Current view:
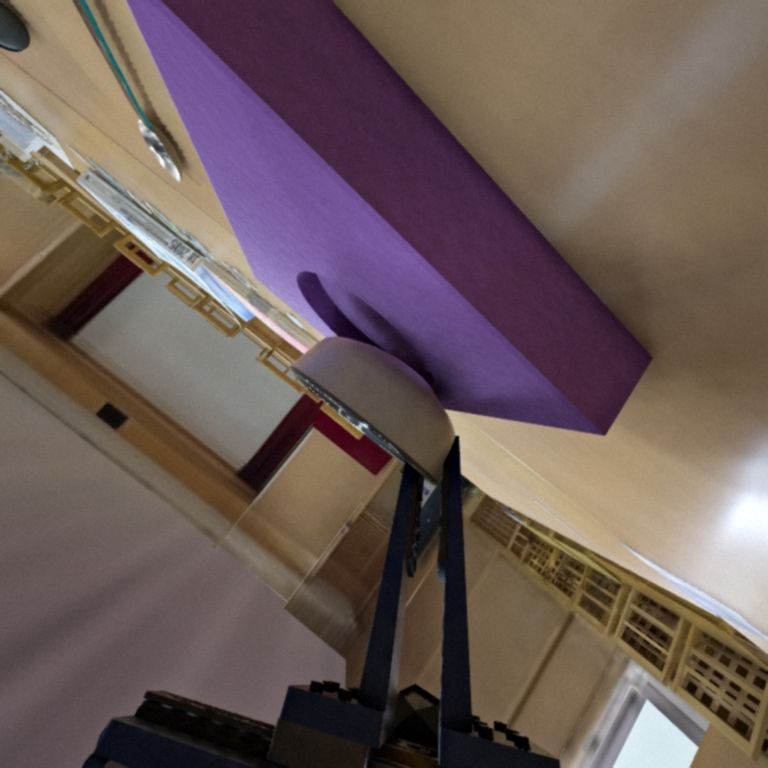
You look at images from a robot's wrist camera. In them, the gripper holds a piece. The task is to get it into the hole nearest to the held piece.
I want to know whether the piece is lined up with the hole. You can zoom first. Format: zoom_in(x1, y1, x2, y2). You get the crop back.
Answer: zoom_in(170, 200, 500, 530)
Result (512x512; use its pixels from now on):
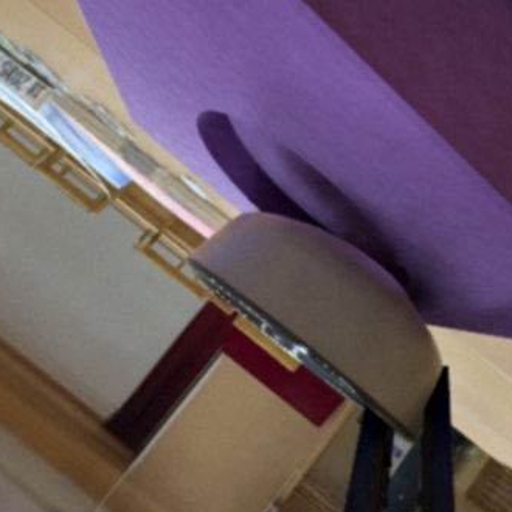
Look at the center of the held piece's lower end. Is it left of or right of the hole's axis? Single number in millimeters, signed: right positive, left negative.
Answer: 26
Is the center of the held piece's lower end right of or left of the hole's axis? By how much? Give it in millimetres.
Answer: Right, 26 mm
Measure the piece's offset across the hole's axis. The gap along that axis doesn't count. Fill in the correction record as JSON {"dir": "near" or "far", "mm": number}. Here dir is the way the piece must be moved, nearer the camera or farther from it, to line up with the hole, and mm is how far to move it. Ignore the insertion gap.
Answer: {"dir": "near", "mm": 6}
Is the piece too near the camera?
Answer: No
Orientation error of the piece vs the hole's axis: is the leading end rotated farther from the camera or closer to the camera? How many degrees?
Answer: Farther, 1°
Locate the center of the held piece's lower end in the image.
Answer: (357, 270)
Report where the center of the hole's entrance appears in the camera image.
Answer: (301, 214)
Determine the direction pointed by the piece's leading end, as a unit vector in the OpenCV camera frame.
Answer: [0.61, -0.77, 0.19]
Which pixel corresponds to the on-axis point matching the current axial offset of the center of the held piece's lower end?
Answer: (298, 218)
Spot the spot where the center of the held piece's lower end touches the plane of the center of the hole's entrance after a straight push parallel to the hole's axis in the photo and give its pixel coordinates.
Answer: (360, 267)
